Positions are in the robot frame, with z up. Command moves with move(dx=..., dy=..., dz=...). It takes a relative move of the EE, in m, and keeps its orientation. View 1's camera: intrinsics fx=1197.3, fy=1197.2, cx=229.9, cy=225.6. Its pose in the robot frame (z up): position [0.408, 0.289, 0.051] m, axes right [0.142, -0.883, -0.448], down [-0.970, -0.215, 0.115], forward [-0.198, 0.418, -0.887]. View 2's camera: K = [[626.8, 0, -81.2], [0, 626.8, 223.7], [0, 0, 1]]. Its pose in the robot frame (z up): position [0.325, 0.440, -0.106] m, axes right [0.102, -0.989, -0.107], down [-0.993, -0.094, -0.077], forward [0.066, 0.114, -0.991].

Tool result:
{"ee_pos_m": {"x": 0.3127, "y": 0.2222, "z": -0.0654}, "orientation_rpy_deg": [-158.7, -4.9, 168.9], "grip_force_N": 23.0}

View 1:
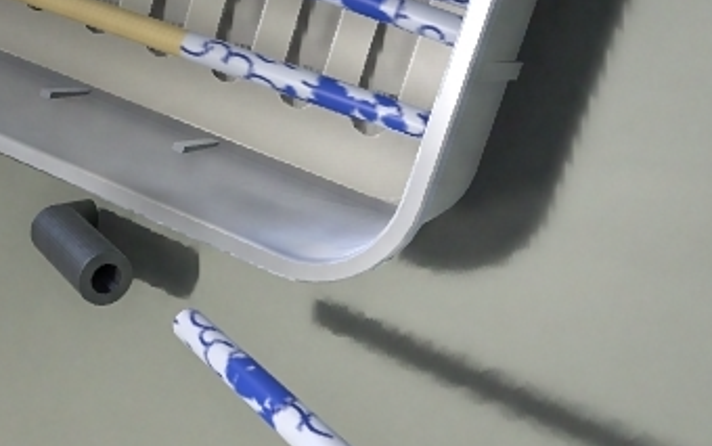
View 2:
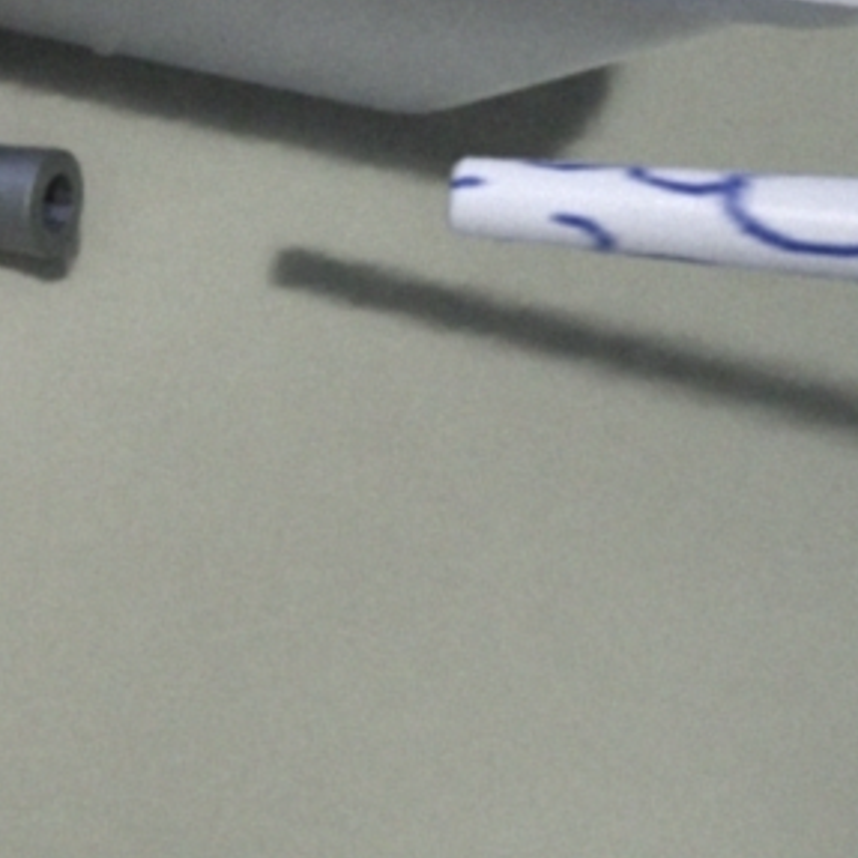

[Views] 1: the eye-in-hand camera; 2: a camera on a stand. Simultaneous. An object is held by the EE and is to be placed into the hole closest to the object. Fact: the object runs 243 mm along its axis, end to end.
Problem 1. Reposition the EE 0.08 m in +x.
move(dx=0.0800, dy=0.0000, dz=0.0000)
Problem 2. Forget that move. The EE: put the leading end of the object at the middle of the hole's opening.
move(dx=-0.0016, dy=0.0327, dz=-0.0196)
